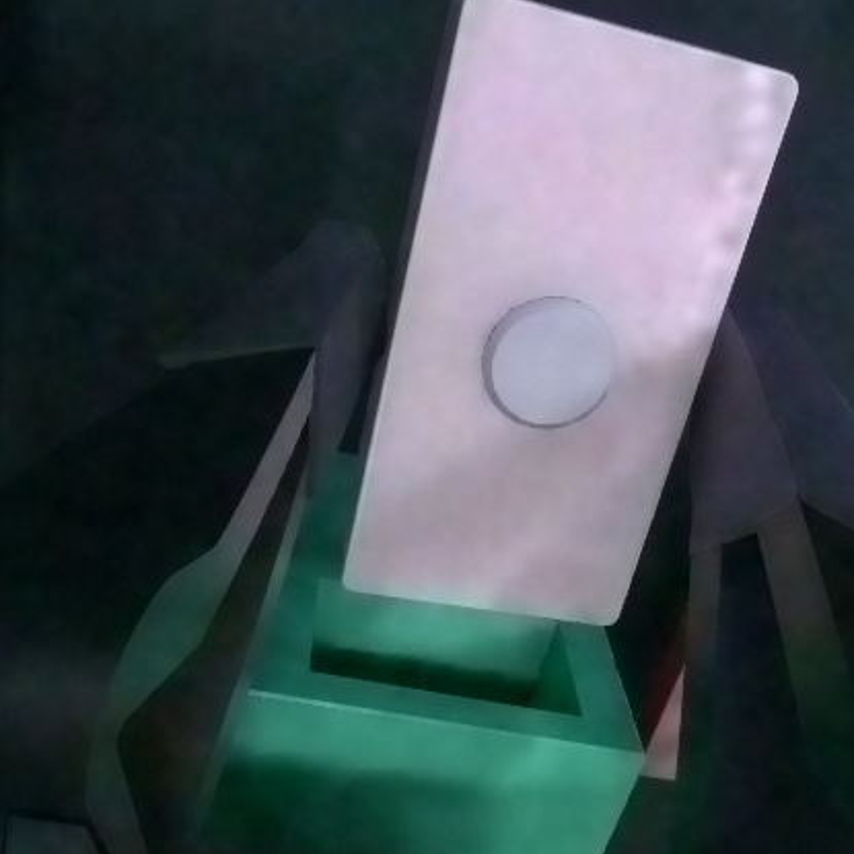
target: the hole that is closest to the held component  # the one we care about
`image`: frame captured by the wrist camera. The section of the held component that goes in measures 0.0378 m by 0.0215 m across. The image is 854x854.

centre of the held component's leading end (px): (470, 571)
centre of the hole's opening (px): (445, 643)
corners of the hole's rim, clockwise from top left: (319, 576), (558, 621), (582, 717), (309, 671)
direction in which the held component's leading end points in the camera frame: [-0.23, 0.84, 0.48]
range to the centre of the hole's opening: 16.6 cm
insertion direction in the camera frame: [-0.25, 0.84, 0.48]
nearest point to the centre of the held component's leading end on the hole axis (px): (478, 537)
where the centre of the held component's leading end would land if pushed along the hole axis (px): (436, 682)
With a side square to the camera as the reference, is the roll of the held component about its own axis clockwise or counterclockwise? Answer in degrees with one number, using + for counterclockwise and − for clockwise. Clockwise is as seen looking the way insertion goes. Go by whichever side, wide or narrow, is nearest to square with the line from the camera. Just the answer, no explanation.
12
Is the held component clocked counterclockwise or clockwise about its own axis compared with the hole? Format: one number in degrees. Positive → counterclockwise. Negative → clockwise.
0
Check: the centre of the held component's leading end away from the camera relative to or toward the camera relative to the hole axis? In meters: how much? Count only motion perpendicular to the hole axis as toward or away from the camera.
0.011 m toward
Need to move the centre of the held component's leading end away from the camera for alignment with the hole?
yes
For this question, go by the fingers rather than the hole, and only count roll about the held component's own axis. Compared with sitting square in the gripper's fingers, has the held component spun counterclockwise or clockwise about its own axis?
counterclockwise
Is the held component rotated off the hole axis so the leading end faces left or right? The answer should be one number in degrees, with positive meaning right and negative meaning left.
1
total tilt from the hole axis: 1°
